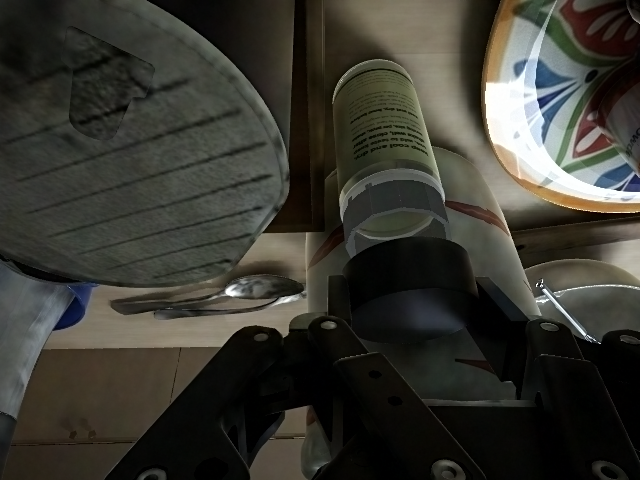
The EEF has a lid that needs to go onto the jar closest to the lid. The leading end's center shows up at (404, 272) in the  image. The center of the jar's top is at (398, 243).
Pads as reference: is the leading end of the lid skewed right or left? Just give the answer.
Left
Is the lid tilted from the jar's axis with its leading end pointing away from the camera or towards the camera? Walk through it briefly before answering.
Leading end at (404, 272)
20 mm back along its center line: (412, 320)
If it were straight, that would be at (412, 318)
The difference has a component of 1.9 px away from the camera
At about 1.31 px/mm, that's 1.9 / 1.31 = 1.5 mm
Its back end leans asin(1.5 / 20) = 4° that way, so its leading end points towards the camera
Answer: Towards
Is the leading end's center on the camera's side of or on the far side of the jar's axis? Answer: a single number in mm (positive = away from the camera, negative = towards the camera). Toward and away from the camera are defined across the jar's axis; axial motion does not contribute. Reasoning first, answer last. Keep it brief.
Leading end at (404, 272), jar at (398, 243)
Gap along the axis ≈ 16.1 mm
Pushed straight on, it lands at (398, 240)
Its miss has a component of 3.7 px towards the camera
Scale that way ≈ 1.47 px/mm
Offset = 3.7 / 1.47 = 2.5 mm
Answer: -2.5
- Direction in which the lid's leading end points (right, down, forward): [-0.03, -0.82, 0.57]
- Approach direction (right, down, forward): [-0.02, -0.78, 0.63]
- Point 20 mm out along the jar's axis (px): (405, 284)
